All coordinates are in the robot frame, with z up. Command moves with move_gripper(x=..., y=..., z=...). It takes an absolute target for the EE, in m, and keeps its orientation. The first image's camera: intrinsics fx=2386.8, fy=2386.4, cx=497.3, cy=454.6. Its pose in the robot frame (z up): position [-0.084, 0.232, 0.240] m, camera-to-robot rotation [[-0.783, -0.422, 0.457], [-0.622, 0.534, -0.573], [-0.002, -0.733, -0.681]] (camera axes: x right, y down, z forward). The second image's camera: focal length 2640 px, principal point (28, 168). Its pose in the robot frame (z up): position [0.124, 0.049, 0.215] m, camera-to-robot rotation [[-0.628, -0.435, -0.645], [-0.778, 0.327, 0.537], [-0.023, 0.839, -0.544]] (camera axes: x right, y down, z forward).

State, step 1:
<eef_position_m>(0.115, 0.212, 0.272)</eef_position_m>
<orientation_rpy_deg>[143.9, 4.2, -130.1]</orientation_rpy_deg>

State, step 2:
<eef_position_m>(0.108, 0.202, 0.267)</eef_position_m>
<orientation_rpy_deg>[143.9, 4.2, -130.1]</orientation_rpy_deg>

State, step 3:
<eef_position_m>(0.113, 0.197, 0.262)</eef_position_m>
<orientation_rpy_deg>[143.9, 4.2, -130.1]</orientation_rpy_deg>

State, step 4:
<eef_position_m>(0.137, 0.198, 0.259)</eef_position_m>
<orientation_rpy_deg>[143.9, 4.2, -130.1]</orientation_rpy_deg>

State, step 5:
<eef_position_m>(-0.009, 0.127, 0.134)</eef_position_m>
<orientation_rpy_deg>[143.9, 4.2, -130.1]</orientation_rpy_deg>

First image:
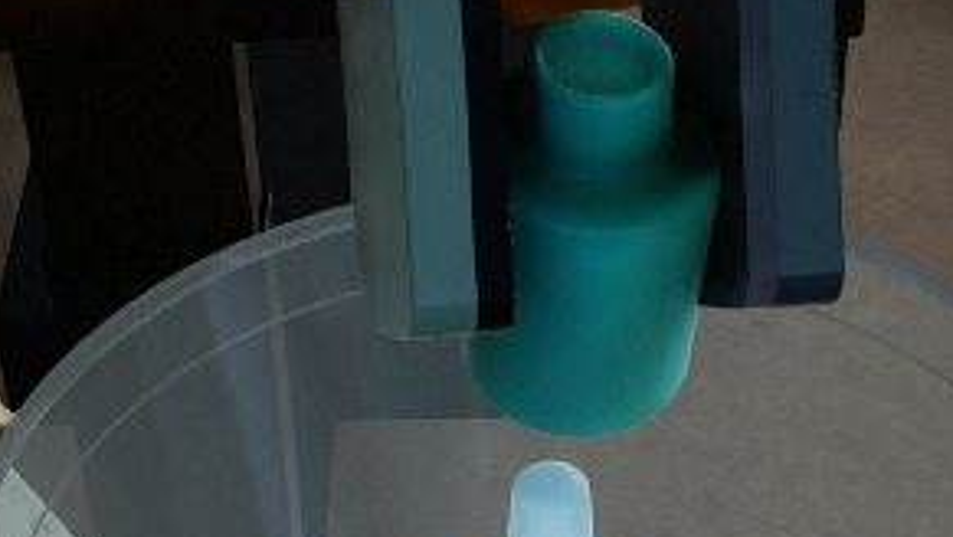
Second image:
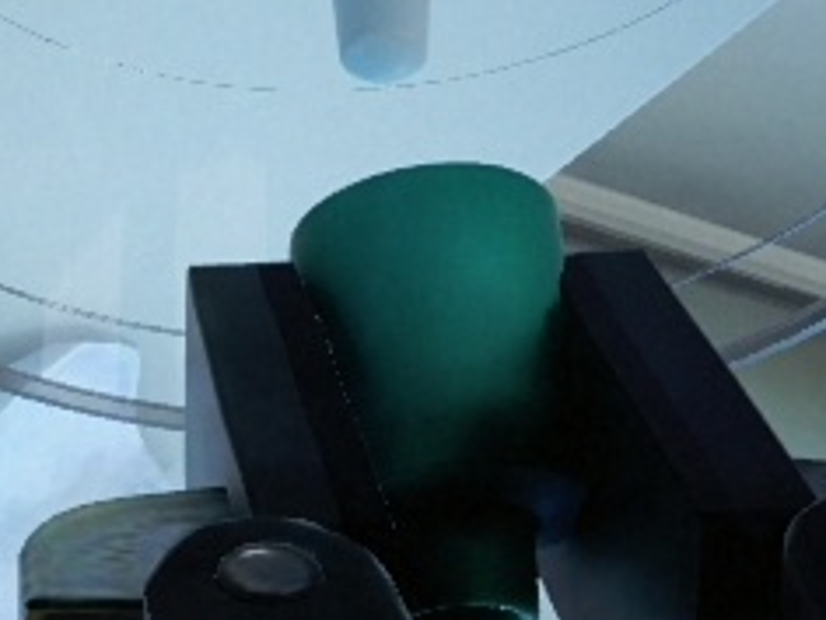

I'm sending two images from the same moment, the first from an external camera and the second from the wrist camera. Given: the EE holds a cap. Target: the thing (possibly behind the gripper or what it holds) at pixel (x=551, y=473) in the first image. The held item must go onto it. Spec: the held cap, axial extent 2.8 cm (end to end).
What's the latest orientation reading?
[143.9, 4.2, -130.1]
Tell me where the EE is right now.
(-0.009, 0.127, 0.134)
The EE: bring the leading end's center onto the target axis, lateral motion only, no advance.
move_gripper(x=-0.008, y=0.128, z=0.134)
